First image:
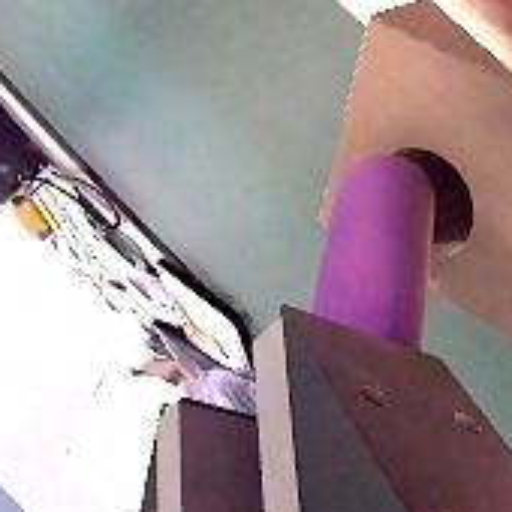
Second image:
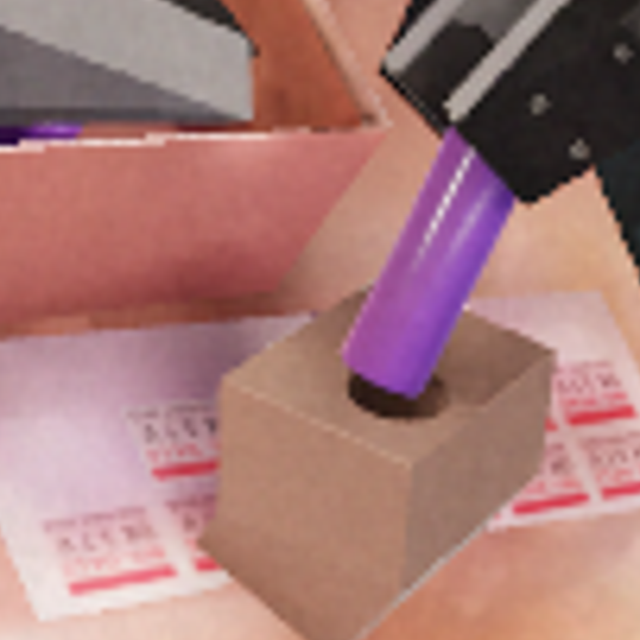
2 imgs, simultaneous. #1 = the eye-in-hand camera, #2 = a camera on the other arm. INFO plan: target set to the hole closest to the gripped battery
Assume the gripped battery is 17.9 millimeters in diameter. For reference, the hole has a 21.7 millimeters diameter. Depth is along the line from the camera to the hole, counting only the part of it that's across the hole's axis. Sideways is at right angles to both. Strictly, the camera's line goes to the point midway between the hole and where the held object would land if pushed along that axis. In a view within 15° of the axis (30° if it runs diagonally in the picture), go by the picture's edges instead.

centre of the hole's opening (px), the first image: [421, 204]
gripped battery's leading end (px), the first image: [386, 192]
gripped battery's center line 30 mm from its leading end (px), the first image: [368, 307]
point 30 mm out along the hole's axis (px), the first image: [327, 266]
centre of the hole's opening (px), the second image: [399, 392]
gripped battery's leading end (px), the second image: [379, 377]
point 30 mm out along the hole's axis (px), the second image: [409, 271]
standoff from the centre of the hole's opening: 5 mm
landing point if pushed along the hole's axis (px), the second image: [378, 398]
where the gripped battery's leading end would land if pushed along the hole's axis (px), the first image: [401, 183]
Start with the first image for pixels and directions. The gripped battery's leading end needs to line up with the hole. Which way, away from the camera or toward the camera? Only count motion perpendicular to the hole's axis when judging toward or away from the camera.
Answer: toward
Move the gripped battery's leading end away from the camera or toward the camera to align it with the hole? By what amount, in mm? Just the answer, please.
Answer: toward, 1 mm
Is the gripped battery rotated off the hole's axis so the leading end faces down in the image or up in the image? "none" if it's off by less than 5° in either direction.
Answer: up
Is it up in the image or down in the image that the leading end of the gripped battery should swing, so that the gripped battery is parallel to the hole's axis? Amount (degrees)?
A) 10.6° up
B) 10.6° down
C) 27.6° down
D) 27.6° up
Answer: C
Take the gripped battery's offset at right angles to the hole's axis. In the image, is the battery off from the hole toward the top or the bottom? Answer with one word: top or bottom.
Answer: top
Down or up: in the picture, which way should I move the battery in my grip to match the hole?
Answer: down
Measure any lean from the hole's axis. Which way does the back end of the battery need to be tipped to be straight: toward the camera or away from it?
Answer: The back end needs to be tipped away from the camera.
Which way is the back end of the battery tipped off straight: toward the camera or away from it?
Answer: The back end is tipped toward the camera.
